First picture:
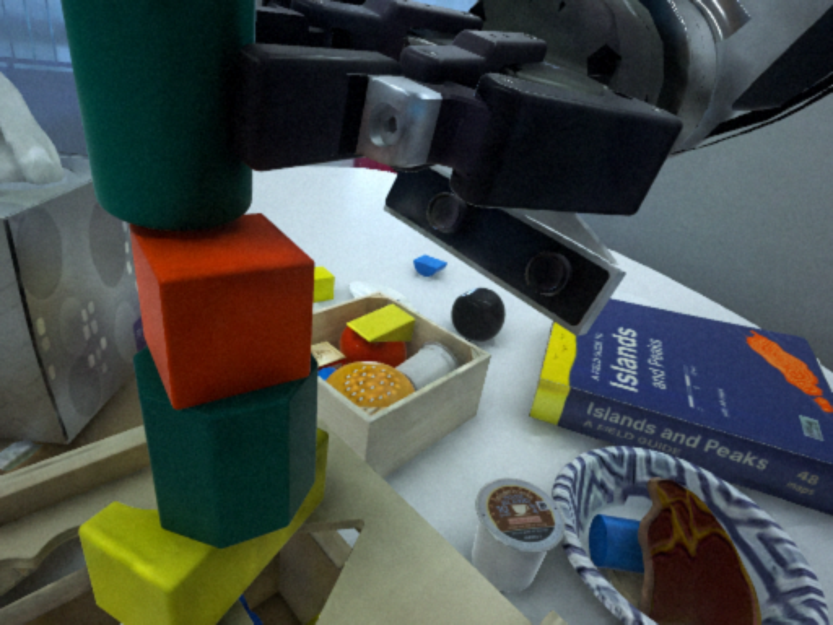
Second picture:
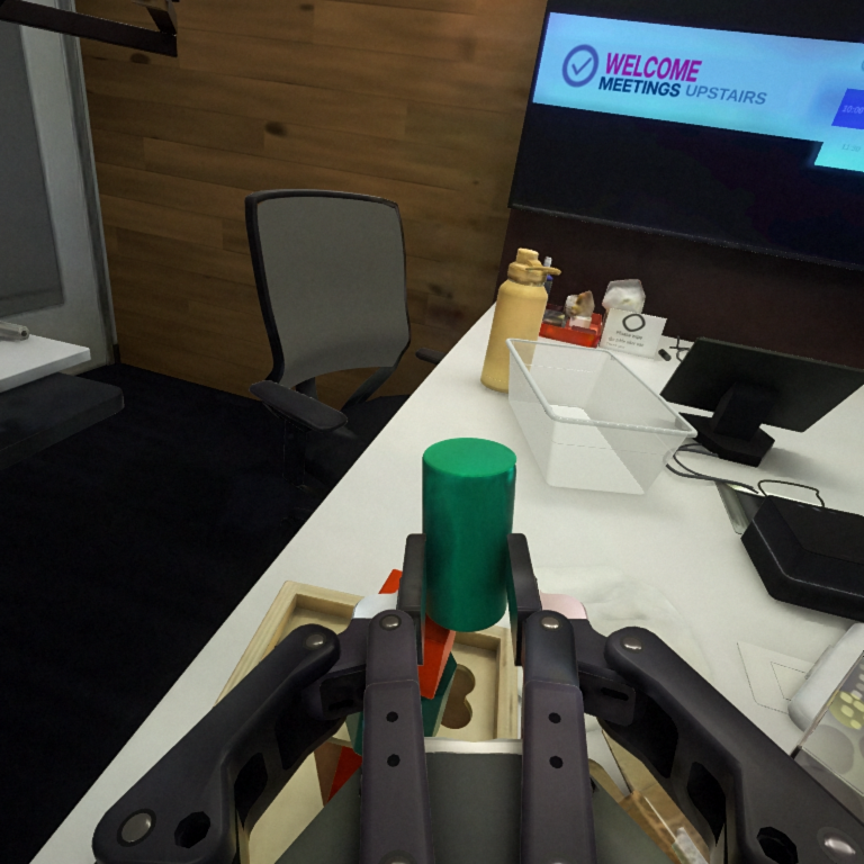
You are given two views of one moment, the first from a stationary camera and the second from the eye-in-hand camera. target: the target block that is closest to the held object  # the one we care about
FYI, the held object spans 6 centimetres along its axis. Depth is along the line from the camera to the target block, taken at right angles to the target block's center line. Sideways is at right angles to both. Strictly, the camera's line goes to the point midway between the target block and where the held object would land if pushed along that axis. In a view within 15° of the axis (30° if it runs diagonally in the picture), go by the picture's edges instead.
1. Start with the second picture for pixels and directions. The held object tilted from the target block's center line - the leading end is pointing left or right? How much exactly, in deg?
8.7° right
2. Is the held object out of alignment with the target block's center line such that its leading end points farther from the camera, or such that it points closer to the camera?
closer
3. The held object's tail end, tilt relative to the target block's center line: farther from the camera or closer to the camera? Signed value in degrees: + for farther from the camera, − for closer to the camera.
+3.0
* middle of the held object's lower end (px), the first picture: (178, 198)
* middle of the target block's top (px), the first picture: (220, 239)
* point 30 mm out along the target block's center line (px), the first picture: (213, 77)
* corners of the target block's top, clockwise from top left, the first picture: (126, 219), (262, 211), (317, 259), (159, 278)
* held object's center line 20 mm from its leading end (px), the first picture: (170, 103)
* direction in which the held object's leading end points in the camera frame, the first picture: [-0.20, 0.79, 0.58]
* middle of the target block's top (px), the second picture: (417, 602)
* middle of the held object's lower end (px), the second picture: (464, 603)
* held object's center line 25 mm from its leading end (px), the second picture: (466, 545)
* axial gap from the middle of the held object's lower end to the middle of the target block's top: 3.5 mm
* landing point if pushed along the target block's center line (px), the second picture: (462, 610)
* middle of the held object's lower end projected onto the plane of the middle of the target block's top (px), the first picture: (179, 213)
